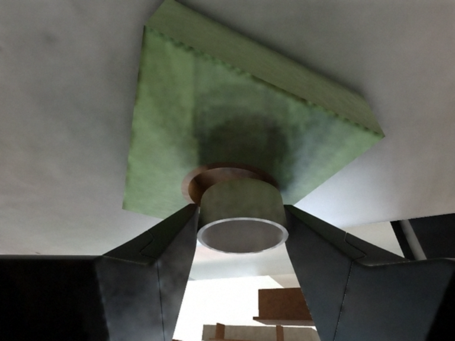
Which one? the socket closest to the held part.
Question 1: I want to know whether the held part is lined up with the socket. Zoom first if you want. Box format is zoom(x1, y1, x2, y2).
zoom(170, 90, 390, 310)
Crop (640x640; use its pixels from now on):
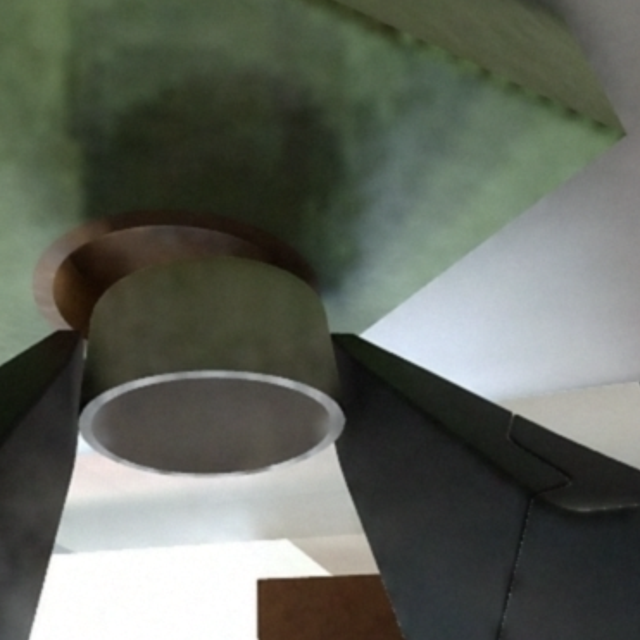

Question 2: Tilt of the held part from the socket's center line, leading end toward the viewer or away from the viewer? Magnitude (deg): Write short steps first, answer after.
Leading end at [207, 318]
10 mm back along its center line: [209, 374]
If it were straight, that would be at [205, 373]
The difference has a component of 0.6 px away from the viewer
At about 3.07 px/mm, that's 0.6 / 3.07 = 0.2 mm
Its rear end leans asin(0.2 / 10) = 1° that way, so its leading end points toward the viewer
Answer: 1° toward

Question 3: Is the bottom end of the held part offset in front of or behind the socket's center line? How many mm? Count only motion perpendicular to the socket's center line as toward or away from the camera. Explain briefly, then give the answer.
Leading end at [207, 318], socket at [175, 306]
Gap along the axis ≈ 2.0 mm
Pushed straight in, it lands at [208, 308]
Its miss has a component of 0.5 px toward the viewer
Scale that way ≈ 3.31 px/mm
Offset = 0.5 / 3.31 = 0.2 mm
Answer: 0.2 mm in front

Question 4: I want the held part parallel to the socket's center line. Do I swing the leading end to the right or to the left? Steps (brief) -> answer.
Leading end at [207, 318]
10 mm back along its center line: [209, 374]
If it were straight, that would be at [205, 373]
The difference has a component of 3.7 px to the right
At about 6.48 px/mm, that's 3.7 / 6.48 = 0.6 mm
Its rear end leans asin(0.6 / 10) = 3° that way, so its leading end points to the left
Answer: Right
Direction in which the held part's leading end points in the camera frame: [0.02, -0.78, 0.62]
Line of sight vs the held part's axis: 59°
